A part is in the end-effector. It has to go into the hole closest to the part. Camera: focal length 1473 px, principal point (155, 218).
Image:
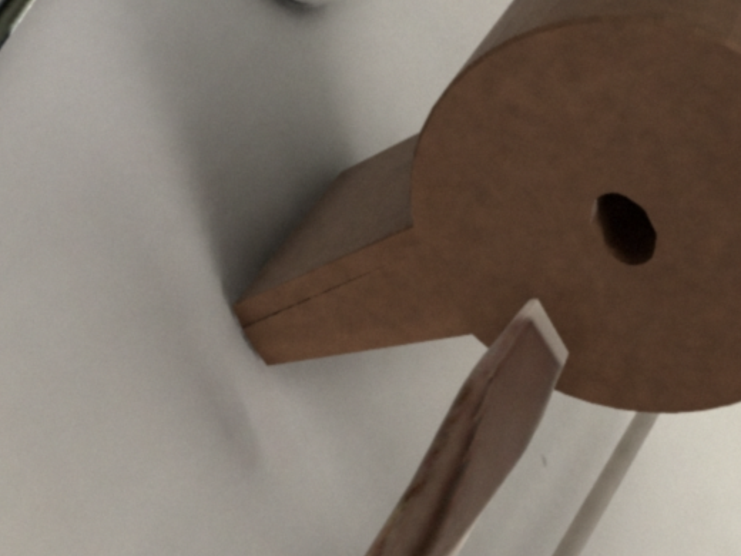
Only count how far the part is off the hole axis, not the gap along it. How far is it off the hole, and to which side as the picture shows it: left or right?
2.2 mm to the left

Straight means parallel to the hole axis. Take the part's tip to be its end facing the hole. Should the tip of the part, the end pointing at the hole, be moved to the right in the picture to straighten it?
No

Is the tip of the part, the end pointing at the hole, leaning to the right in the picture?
Yes

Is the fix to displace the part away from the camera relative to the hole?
Yes

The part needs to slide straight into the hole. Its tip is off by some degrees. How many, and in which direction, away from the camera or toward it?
11 degrees, toward the camera.

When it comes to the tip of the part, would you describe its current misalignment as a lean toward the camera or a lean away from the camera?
Toward
